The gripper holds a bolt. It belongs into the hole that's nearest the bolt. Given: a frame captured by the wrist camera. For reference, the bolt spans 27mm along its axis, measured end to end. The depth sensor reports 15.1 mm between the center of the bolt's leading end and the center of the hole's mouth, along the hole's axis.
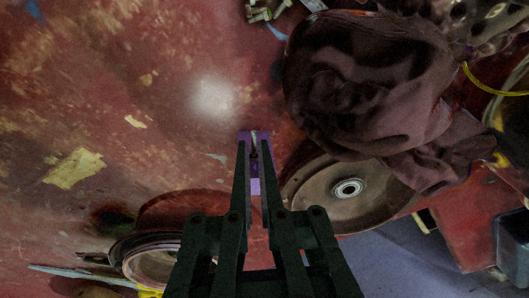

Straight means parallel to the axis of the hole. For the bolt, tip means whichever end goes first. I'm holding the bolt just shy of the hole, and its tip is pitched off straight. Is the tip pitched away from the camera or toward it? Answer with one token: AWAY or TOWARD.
TOWARD
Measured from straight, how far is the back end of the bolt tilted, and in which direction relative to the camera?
7°, away from the camera
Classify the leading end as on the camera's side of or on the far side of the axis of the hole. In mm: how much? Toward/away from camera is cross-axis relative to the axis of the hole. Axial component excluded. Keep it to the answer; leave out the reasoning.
camera's side, 5.9 mm
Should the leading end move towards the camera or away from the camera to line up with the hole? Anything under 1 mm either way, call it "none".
away
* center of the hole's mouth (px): (259, 167)
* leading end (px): (253, 159)
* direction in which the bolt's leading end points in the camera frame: [0.00, 0.84, 0.55]
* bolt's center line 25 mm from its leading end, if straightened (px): (253, 135)
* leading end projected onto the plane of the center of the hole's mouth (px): (254, 171)
